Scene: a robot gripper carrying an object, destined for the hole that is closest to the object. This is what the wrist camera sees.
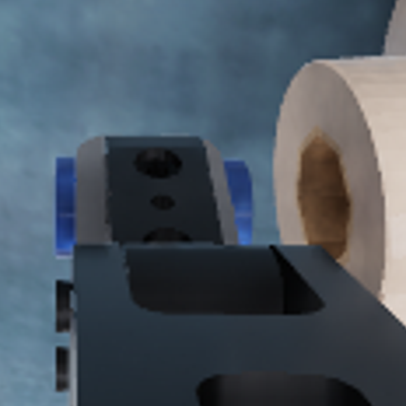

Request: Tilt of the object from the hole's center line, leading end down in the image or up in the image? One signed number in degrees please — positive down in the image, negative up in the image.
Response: 4

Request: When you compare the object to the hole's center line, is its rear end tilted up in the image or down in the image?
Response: Up

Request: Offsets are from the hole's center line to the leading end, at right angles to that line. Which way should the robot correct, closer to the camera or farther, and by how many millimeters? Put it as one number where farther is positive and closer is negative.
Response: -3.8 mm

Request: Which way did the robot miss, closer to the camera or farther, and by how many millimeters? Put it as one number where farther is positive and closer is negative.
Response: +3.8 mm

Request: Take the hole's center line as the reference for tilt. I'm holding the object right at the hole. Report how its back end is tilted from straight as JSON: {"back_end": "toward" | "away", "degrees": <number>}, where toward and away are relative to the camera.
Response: {"back_end": "away", "degrees": 5}

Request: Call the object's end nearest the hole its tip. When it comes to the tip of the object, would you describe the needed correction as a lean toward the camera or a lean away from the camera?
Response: Away

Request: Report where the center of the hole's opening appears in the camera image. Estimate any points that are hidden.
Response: (321, 201)

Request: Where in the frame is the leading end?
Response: (243, 206)

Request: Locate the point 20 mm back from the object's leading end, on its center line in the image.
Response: (122, 206)

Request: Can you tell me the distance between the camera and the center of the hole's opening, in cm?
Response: 15.0 cm

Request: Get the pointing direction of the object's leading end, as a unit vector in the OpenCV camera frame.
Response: [1.00, 0.00, 0.05]

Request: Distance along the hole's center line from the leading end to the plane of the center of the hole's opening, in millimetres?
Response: 12.0 mm

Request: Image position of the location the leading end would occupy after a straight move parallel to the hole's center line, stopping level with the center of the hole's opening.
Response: (313, 201)

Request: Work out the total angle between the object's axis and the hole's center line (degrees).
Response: 7
